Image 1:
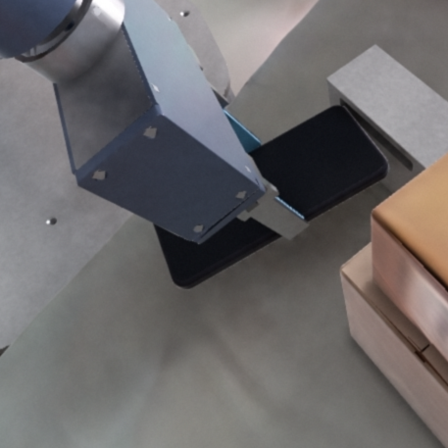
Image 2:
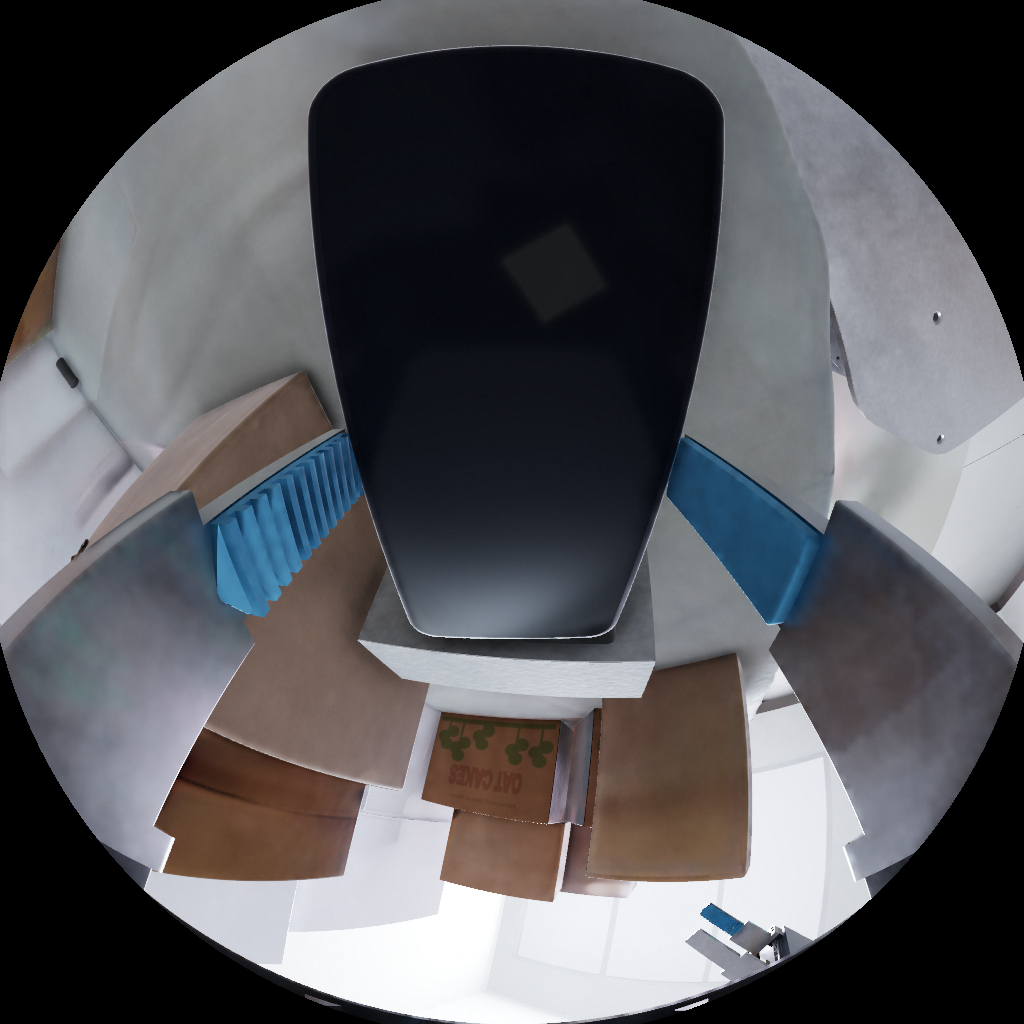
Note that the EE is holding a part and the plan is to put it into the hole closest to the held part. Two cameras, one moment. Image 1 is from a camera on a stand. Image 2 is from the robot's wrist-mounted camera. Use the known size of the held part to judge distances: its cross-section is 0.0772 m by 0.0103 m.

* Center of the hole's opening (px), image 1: (374, 133)
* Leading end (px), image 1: (366, 134)
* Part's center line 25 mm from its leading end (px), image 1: (336, 151)
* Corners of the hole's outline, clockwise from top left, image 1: (339, 96), (413, 163), (412, 172), (340, 106)
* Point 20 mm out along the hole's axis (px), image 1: (354, 148)
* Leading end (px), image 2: (513, 629)
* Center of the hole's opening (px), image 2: (517, 627)
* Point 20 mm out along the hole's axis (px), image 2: (507, 602)
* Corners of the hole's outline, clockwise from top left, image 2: (433, 608), (615, 614), (615, 644), (425, 634)
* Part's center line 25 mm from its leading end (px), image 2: (513, 591)
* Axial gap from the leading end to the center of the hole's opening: 7 mm
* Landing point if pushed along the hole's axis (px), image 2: (516, 638)
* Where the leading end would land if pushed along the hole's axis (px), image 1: (374, 129)

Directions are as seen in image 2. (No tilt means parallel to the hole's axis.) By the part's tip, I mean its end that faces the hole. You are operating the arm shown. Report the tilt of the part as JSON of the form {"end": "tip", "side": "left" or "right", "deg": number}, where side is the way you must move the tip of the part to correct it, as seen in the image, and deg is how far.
{"end": "tip", "side": "right", "deg": 12}

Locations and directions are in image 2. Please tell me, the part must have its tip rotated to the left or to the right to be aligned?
To the right.

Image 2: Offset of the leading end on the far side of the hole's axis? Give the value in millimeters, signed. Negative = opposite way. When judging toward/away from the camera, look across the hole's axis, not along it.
-5

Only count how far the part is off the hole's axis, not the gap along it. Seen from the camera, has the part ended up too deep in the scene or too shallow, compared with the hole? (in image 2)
Too shallow

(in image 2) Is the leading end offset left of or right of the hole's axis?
Left

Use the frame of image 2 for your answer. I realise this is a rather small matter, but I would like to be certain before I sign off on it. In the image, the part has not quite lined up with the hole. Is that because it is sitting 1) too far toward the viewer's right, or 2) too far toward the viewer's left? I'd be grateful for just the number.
2

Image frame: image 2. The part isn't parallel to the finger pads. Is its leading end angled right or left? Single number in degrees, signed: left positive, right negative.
0

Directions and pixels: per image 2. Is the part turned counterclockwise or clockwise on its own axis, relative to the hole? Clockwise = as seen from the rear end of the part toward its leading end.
Counterclockwise

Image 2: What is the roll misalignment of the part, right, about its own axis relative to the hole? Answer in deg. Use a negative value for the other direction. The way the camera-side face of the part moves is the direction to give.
9

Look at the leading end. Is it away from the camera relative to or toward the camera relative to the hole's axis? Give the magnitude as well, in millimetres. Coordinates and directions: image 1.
4 mm toward
